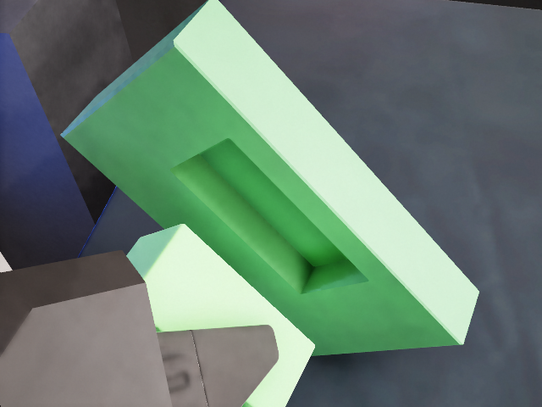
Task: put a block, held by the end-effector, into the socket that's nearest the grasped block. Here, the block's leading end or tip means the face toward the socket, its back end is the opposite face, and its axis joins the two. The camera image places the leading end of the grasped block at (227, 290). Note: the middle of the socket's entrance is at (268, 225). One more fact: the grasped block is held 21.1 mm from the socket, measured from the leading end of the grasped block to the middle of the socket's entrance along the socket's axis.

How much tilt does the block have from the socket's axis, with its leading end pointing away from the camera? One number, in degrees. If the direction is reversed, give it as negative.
-3
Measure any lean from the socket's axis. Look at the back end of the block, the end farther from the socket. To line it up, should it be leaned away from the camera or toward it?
Toward it
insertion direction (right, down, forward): [0.42, -0.71, 0.56]
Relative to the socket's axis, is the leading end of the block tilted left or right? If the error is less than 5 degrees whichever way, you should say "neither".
neither
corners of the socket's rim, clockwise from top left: (168, 169), (228, 137), (369, 281), (300, 294)
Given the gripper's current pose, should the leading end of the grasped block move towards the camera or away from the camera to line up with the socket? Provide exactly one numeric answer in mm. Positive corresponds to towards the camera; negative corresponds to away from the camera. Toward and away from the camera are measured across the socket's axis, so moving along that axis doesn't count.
13
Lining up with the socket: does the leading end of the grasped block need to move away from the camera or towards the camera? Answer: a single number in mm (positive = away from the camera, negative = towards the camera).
-13
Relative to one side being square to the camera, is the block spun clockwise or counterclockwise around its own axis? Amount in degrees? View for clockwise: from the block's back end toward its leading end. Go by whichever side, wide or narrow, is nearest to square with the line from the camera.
clockwise, 25 degrees
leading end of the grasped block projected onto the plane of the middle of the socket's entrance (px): (256, 241)
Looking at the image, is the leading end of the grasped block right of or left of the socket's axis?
left
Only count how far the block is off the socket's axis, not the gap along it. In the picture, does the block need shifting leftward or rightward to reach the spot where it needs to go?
It needs shifting rightward.
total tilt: 3 degrees
